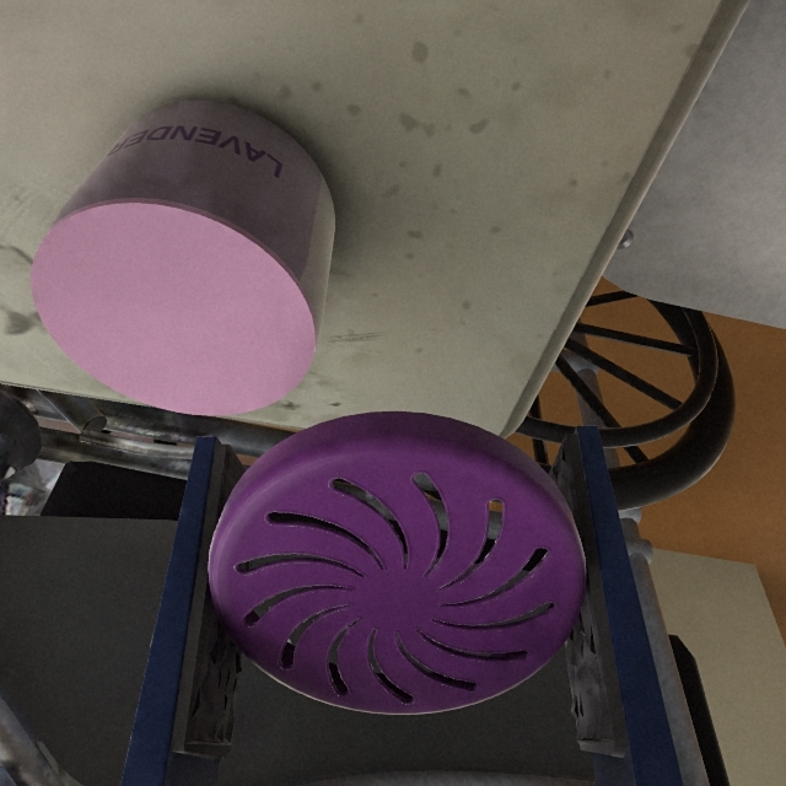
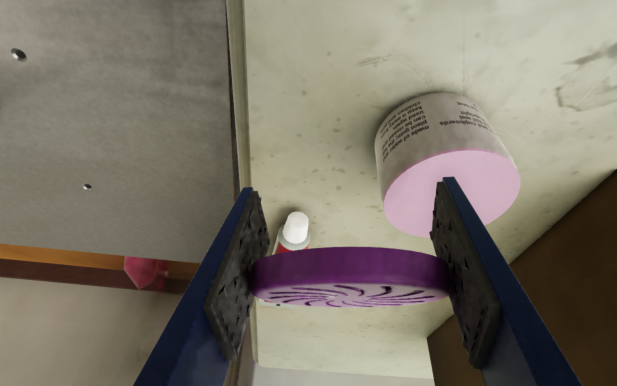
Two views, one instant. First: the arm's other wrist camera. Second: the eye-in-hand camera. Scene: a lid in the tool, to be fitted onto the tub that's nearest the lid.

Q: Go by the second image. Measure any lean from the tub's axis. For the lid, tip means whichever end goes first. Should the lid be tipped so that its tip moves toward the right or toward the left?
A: Its tip should move toward the left.
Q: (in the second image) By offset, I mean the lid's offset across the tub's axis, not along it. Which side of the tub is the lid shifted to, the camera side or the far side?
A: The camera side, 25.9 mm.
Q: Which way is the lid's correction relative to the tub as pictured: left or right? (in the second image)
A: Right
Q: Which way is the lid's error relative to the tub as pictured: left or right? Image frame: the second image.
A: Left
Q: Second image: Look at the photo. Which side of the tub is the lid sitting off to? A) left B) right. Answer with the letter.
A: A
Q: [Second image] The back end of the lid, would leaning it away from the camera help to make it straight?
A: No
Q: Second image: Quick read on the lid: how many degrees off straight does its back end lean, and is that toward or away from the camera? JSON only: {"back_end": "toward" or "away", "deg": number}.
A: {"back_end": "away", "deg": 18}
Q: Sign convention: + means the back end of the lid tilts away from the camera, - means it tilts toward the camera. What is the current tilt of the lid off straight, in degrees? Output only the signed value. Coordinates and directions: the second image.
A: +18
